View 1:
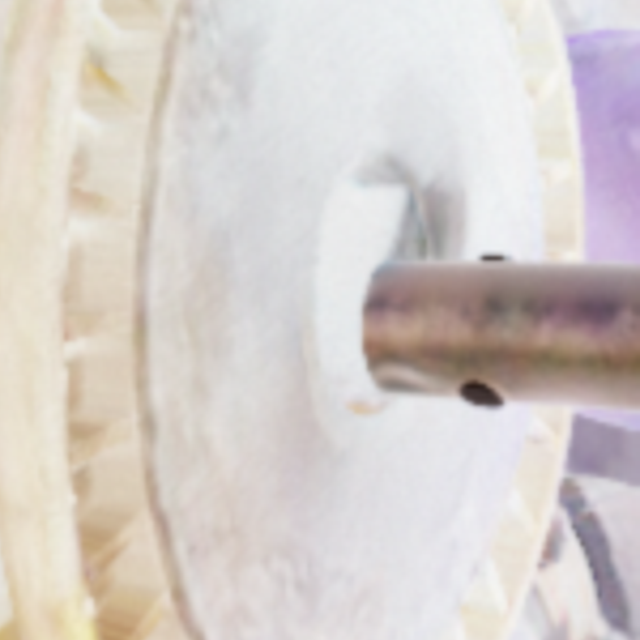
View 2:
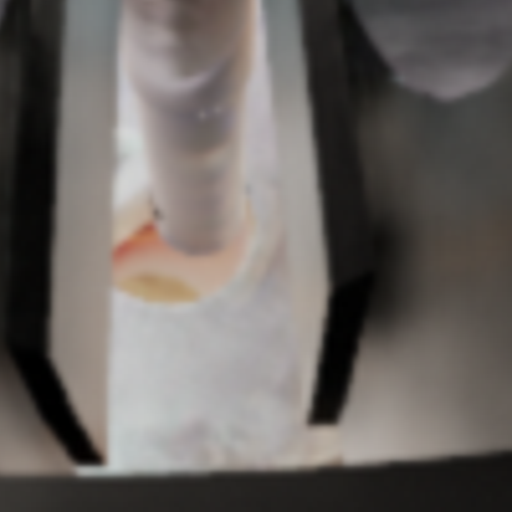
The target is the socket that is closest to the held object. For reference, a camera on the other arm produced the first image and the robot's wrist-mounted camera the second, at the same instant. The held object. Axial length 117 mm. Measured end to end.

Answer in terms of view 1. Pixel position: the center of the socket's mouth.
(375, 287)
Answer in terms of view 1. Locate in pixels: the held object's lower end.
(387, 327)
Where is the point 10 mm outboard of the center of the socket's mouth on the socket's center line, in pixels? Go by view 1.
(446, 295)
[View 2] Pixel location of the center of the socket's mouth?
(168, 223)
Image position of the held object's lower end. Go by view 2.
(199, 215)
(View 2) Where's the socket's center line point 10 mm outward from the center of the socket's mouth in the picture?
(171, 205)
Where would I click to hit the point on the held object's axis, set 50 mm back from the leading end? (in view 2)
(192, 110)
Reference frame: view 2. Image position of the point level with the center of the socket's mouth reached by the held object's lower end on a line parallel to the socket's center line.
(198, 221)
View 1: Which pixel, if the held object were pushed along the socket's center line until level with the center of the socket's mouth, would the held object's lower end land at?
(362, 324)
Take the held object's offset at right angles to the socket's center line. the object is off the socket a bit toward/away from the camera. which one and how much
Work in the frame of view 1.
toward, 3 mm
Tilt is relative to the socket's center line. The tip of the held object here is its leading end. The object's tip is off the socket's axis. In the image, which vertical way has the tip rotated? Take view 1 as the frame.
Down
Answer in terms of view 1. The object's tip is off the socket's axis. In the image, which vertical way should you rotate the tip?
Up
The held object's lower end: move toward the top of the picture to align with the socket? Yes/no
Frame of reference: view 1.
Yes
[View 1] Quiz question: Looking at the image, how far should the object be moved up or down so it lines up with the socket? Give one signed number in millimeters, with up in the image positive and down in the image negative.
+4 mm
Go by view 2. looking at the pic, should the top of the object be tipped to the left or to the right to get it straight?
right
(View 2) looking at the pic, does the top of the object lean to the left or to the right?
left
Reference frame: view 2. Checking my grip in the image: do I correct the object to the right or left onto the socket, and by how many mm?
Left, 5 mm
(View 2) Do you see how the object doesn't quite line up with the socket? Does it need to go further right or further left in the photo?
It needs to go further left.
